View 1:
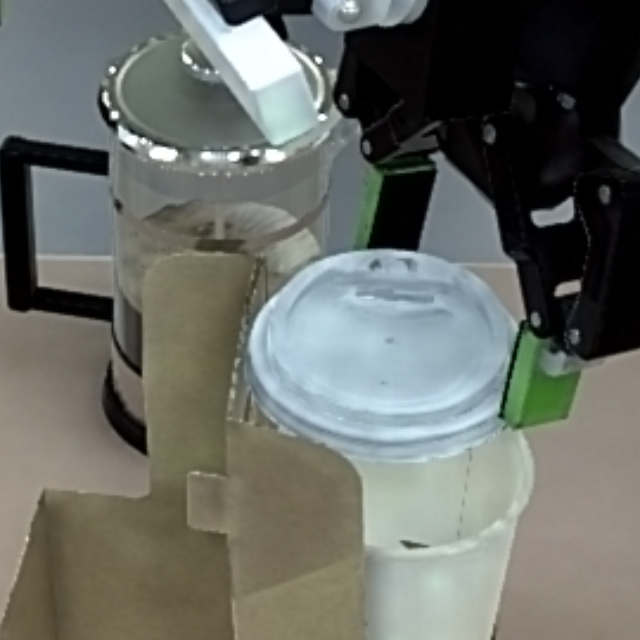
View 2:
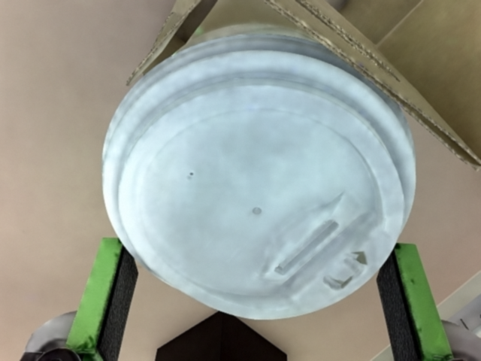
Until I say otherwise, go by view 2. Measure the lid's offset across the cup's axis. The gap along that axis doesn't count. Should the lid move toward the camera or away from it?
away
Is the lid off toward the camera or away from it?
toward
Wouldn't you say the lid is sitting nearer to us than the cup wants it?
Yes
